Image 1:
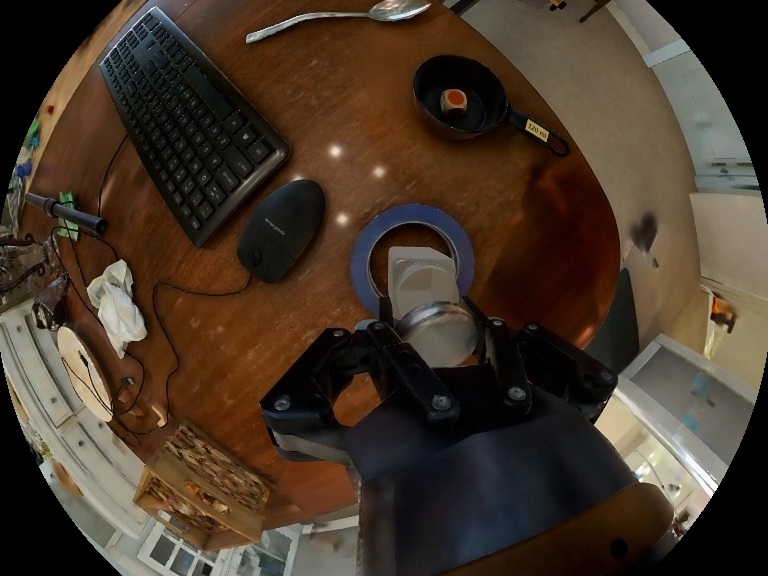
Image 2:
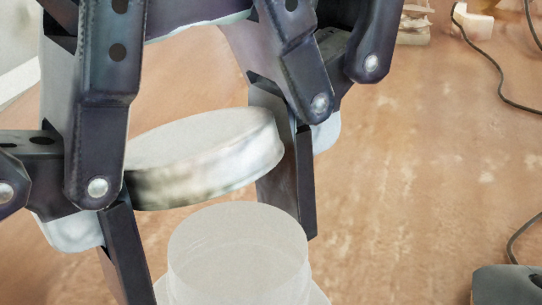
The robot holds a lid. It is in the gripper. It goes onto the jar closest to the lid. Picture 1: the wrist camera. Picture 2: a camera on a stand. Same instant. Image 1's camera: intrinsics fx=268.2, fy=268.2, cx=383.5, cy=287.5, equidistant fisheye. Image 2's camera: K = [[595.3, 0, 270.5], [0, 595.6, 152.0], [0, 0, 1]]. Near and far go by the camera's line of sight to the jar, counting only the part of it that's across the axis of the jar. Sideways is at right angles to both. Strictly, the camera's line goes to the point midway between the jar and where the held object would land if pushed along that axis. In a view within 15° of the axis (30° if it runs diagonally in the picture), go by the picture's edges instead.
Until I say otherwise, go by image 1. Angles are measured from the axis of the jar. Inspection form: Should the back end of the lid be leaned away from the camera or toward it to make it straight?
The back end should be leaned 19° toward the camera.
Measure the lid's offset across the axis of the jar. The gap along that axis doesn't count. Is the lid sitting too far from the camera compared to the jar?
Yes
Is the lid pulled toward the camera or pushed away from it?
pushed
